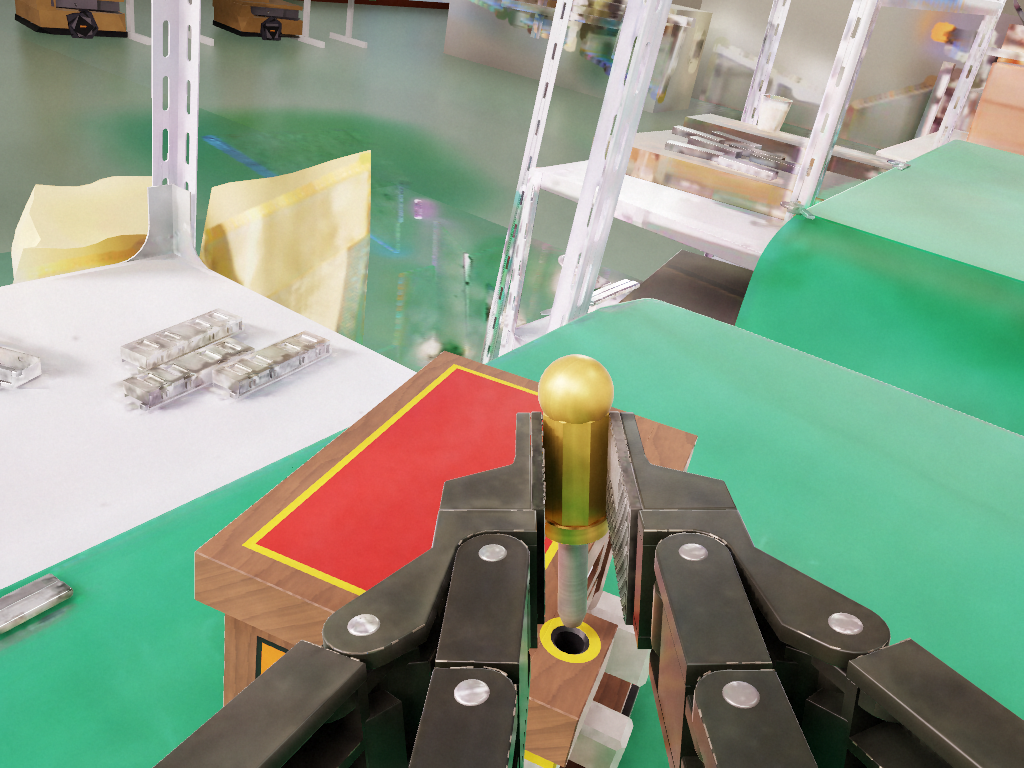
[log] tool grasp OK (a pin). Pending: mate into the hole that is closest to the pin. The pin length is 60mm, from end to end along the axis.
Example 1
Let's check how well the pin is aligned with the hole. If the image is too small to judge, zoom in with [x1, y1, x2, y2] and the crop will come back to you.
[470, 500, 640, 670]
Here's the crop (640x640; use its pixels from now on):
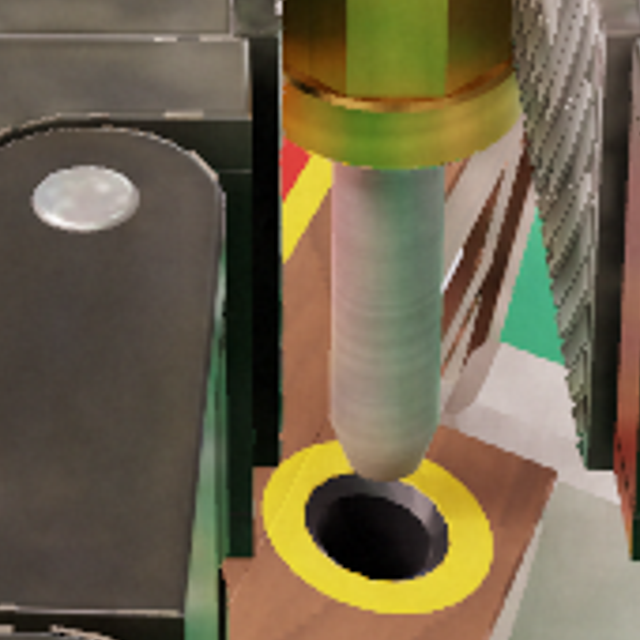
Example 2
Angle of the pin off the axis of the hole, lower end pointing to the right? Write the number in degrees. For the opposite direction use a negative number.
11
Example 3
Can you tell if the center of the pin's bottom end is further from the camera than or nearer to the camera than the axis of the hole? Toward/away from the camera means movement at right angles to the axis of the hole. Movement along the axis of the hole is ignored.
Further
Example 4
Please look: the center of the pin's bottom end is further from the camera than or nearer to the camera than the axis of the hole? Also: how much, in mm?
1.7 mm further
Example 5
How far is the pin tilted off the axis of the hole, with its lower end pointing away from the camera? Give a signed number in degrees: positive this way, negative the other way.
-1
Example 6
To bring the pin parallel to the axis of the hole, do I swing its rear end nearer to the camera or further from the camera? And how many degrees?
1° nearer
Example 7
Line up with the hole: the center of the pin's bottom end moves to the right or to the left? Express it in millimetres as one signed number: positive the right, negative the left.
0.6
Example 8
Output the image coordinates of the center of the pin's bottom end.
[384, 460]
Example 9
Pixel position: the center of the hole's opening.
[377, 524]
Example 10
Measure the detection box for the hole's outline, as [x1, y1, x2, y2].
[314, 477, 441, 573]
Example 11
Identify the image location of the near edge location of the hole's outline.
[365, 570]
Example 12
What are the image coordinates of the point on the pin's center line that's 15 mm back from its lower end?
[387, 237]
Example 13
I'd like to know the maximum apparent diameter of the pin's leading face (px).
90
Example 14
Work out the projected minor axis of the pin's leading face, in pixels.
59
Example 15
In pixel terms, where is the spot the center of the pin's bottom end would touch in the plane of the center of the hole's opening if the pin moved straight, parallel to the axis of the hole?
[373, 501]
